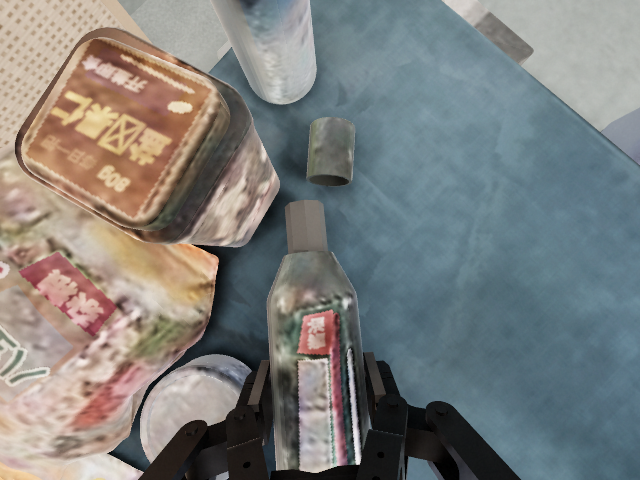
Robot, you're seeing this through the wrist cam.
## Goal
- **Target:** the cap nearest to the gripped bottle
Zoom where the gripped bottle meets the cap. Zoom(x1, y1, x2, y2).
zoom(200, 150, 430, 380)
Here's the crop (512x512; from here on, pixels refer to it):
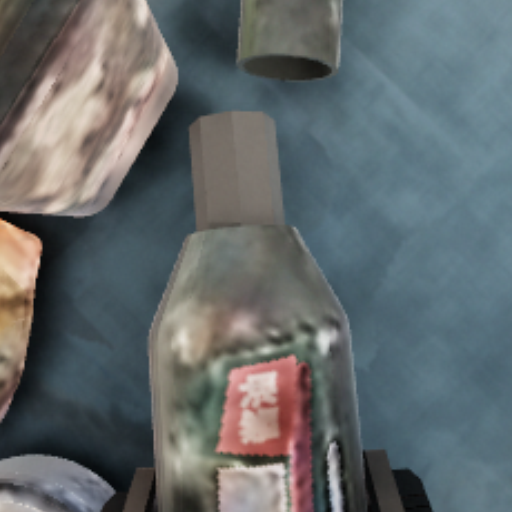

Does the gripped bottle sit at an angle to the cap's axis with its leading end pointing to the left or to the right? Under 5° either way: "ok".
left

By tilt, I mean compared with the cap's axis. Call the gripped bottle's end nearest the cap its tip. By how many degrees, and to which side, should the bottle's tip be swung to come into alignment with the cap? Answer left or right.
8.7 degrees, right

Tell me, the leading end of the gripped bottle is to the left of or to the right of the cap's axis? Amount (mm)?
13.8 mm left

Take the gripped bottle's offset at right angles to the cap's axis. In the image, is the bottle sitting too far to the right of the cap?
No

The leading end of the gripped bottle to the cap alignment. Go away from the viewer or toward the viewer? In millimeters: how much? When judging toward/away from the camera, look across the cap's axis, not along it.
Hard to tell from this view: probably between 0.0 mm and 10.0 mm away. I'd look again from closer, or from another side.

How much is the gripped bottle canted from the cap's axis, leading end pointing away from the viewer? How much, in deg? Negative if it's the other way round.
5.2

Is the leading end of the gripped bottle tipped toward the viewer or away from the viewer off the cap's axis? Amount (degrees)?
5.2° away
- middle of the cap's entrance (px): (287, 68)
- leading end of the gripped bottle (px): (231, 123)
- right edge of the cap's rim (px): (332, 72)
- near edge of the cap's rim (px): (290, 56)
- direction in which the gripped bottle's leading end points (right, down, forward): [-0.09, -0.98, 0.16]
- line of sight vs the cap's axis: 75.0°
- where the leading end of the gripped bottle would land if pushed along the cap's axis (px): (236, 61)
